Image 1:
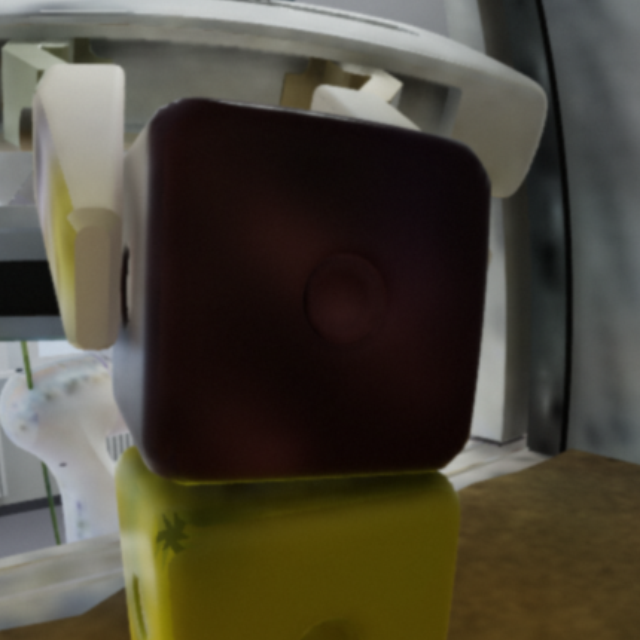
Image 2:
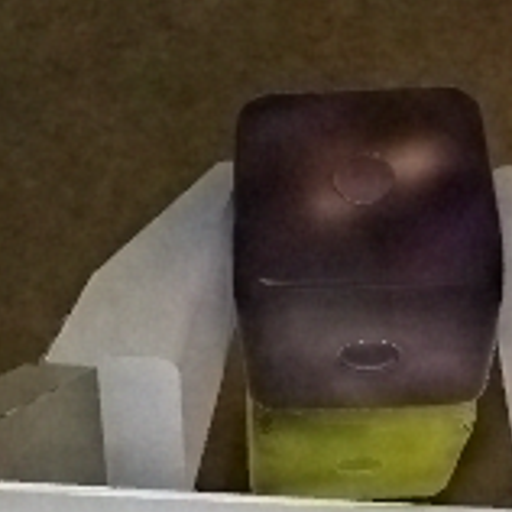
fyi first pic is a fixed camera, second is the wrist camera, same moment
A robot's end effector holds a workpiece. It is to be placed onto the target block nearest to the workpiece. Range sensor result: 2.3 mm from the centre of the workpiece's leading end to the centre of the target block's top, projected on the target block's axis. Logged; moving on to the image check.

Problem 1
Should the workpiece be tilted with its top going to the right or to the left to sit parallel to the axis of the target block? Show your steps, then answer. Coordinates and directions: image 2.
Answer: Lower end at (360, 315)
30 mm back along its center line: (362, 202)
If it were straight, that would be at (377, 211)
The difference has a component of 16.3 px to the left
At about 7.27 px/mm, that's 16.3 / 7.27 = 2.2 mm
Its top leans asin(2.2 / 30) = 4° that way, so its lower end points to the right
So: right

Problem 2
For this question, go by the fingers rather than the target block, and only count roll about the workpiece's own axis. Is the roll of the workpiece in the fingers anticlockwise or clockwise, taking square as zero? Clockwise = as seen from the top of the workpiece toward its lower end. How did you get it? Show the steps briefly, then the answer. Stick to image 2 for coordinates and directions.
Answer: Across its lower end, its midline runs from (252, 320) to (468, 311)
Square in the fingers, that would run from (252, 311) to (469, 320)
So it's rolled about 5° anticlockwise
So: anticlockwise

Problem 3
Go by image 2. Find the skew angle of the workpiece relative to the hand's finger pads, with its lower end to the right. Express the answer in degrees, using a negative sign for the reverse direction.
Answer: -1

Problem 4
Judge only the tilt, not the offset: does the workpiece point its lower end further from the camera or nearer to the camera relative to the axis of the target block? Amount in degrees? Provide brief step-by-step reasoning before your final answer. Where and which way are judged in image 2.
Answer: Lower end at (360, 315)
30 mm back along its center line: (362, 202)
If it were straight, that would be at (377, 211)
The difference has a component of 7.0 px further from the camera
At about 5.97 px/mm, that's 7.0 / 5.97 = 1.2 mm
Its top leans asin(1.2 / 30) = 2° that way, so its lower end points nearer to the camera
So: nearer, 2°

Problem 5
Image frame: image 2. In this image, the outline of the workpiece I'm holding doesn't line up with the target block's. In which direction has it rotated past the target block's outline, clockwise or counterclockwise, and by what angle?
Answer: Clockwise, 2°.

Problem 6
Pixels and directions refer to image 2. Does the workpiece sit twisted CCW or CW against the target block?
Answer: It sits twisted 2° CW.

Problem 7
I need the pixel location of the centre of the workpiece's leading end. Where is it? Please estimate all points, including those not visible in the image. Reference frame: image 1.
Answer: (269, 438)

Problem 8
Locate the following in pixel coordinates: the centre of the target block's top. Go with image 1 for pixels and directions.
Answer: (272, 455)

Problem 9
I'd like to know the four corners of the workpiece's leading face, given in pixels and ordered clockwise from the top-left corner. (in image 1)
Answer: (113, 408), (336, 405), (468, 476), (152, 494)

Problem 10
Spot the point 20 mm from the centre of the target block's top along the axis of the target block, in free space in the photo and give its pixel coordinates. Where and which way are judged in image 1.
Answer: (268, 291)

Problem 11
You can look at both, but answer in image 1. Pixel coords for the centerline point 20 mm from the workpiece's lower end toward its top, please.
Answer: (279, 272)

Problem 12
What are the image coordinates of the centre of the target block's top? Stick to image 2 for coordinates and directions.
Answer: (356, 323)

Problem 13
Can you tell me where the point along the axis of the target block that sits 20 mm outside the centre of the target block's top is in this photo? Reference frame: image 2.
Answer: (367, 258)

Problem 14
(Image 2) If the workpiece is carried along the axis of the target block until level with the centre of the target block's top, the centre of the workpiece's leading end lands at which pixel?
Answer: (358, 322)

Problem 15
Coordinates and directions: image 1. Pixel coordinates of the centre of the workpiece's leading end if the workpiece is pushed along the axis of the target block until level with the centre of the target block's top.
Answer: (270, 456)
